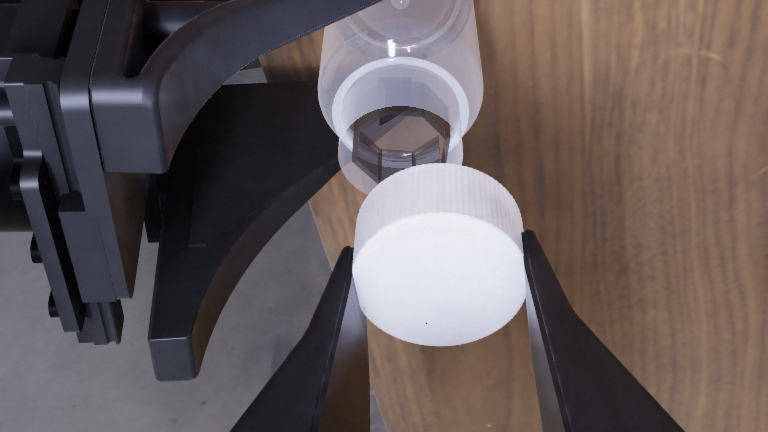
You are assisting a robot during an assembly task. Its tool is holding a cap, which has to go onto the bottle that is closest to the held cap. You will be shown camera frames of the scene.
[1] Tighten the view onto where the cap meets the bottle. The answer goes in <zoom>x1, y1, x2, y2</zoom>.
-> <zoom>280, 0, 670, 390</zoom>
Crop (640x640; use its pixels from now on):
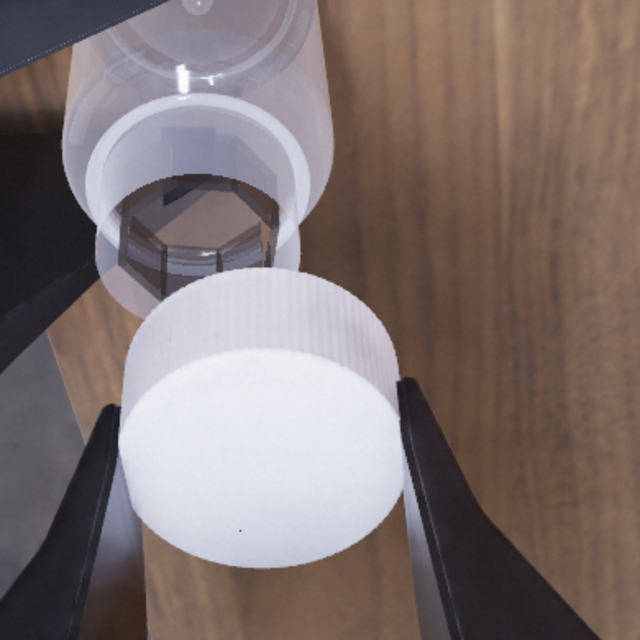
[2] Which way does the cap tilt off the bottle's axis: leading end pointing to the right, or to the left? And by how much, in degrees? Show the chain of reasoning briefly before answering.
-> Leading end at x=260, y=379
10 mm back along its center line: x=261, y=427
If it were straight, that would be at x=263, y=434
The difference has a component of 2.0 px to the left
At about 7.68 px/mm, that's 2.0 / 7.68 = 0.3 mm
Its tail end leans asin(0.3 / 10) = 2° that way, so its leading end points to the right
Answer: right, 2 degrees
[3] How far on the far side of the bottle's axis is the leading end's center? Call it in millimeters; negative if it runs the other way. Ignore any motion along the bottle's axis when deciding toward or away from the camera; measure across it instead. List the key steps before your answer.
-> Leading end at x=260, y=379, bottle at x=198, y=245
Gap along the axis ≈ 34.9 mm
Pushed straight on, it lands at x=251, y=218
Its miss has a component of 25.9 px nearer to the camera
Scale that way ≈ 5.02 px/mm
Offset = 25.9 / 5.02 = 5.2 mm
Answer: -5.2
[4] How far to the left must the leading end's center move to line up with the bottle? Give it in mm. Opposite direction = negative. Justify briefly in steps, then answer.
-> Leading end at x=260, y=379, bottle at x=198, y=245
Gap along the axis ≈ 34.9 mm
Pushed straight on, it lands at x=251, y=218
Its miss has a component of 54.5 px to the right
Scale that way ≈ 6.47 px/mm
Offset = 54.5 / 6.47 = 8.4 mm
Answer: 8.4
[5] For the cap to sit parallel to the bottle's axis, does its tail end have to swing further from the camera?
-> yes
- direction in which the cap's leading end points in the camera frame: [0.04, -0.61, 0.79]
